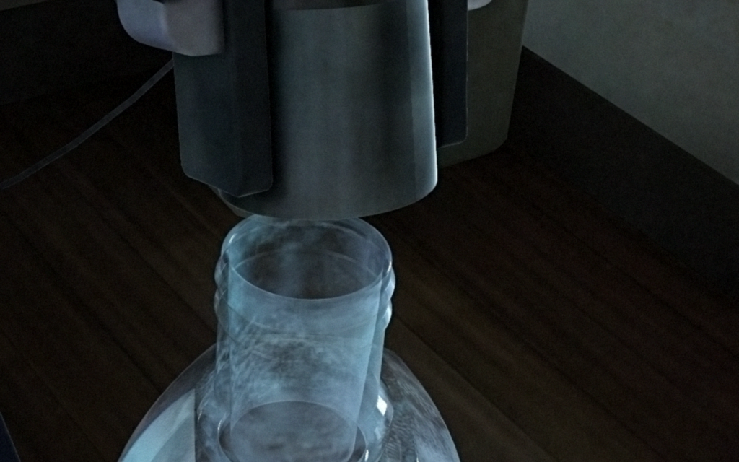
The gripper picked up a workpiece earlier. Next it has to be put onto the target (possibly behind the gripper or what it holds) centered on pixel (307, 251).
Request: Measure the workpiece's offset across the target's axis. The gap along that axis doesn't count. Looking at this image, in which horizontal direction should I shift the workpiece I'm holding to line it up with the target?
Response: To the left.
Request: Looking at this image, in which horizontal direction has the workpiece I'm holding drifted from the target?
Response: To the right.
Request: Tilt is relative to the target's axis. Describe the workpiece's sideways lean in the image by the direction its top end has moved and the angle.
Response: Left, 7°
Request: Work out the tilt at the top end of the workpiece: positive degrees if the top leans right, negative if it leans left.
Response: -7°
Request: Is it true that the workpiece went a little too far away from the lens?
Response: Yes
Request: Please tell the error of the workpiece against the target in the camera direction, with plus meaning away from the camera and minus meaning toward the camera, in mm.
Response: +0.8 mm
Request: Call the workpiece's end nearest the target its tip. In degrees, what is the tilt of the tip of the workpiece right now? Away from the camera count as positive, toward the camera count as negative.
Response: -14°
